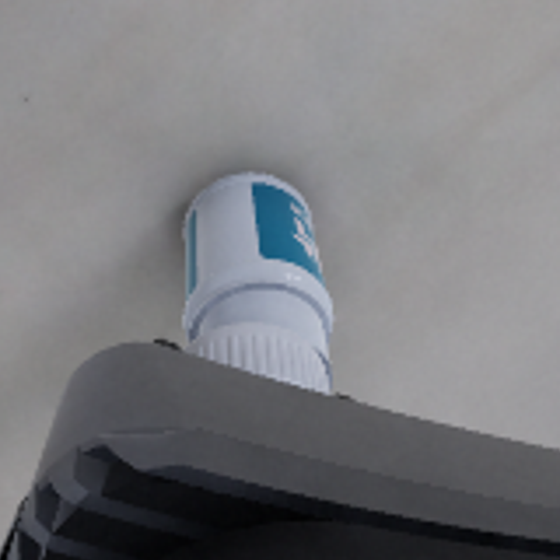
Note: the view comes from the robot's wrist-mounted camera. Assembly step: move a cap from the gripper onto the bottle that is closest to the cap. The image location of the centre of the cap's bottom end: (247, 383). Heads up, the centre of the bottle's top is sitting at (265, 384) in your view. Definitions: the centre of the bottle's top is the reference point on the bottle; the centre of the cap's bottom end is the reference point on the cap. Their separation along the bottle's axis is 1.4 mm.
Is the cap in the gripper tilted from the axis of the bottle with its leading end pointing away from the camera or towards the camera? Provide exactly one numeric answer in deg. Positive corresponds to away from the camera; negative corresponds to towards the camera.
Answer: 3

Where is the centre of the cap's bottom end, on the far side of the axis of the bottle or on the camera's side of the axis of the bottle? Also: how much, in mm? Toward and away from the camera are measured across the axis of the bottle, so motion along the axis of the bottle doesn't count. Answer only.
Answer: camera's side, 2.2 mm

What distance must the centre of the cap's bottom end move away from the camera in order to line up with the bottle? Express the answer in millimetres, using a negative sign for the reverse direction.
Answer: 2.2

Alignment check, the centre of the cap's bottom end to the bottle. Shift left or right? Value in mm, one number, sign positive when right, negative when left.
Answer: 4.2

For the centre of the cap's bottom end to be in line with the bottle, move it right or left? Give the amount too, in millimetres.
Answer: right, 4.2 mm
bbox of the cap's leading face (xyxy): [168, 321, 325, 438]
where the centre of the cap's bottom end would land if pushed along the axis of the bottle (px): (247, 379)
